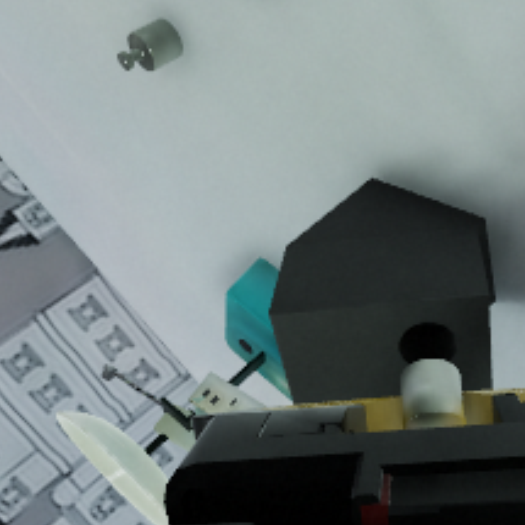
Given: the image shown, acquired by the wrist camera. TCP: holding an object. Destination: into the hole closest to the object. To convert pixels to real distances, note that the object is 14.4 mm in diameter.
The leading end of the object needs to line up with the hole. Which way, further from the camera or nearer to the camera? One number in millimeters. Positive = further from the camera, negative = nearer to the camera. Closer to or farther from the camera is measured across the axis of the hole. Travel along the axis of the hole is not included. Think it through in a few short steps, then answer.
Leading end at (429,375), hole at (427,346)
Gap along the axis ≈ 13.4 mm
Pushed straight in, it lands at (427,341)
Its miss has a component of 4.9 px nearer to the camera
Scale that way ≈ 3.08 px/mm
Offset = 4.9 / 3.08 = 1.6 mm
Final answer: +1.6
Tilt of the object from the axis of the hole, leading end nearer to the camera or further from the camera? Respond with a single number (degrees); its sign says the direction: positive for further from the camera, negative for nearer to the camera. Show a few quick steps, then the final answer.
Leading end at (429,375)
10 mm back along its center line: (432,410)
If it were straight, that would be at (431,403)
The difference has a component of 7.9 px further from the camera
At about 3.2 px/mm, that's 7.9 / 3.2 = 2.5 mm
Its tail end leans asin(2.5 / 10) = 14° that way, so its leading end points nearer to the camera
Final answer: -14
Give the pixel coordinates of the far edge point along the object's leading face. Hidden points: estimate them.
(430,392)
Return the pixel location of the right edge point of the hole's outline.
(457,344)
